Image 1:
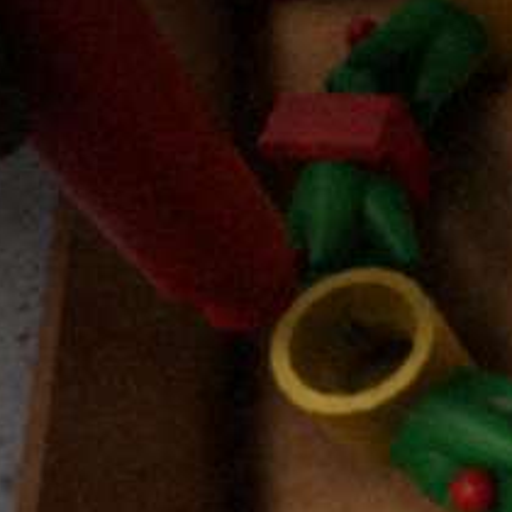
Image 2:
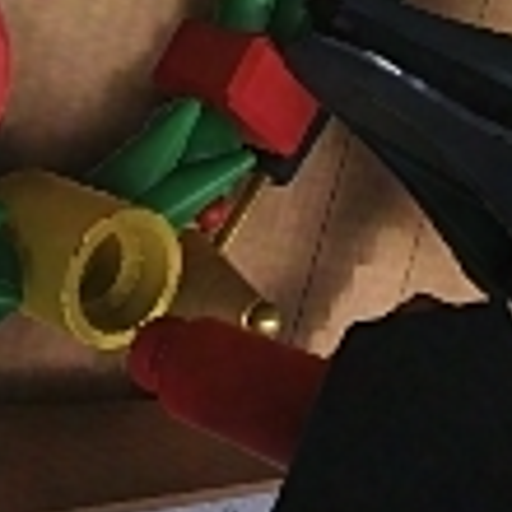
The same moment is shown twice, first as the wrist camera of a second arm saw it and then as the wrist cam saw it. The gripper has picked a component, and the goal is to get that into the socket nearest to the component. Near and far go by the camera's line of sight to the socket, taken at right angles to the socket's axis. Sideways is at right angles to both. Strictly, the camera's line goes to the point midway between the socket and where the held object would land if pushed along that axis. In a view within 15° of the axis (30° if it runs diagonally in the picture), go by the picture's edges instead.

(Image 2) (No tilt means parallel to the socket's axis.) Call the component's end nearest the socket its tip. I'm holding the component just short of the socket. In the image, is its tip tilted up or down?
Down
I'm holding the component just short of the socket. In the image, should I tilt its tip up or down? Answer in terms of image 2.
Up
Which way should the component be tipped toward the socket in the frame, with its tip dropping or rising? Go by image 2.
rising
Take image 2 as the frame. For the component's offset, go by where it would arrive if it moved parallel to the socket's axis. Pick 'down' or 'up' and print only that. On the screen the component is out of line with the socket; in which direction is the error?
down
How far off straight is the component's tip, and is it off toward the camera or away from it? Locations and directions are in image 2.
6°, away from the camera
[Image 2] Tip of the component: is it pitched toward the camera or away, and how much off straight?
Away, 6°
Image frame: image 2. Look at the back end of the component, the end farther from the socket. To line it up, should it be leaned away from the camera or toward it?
Away
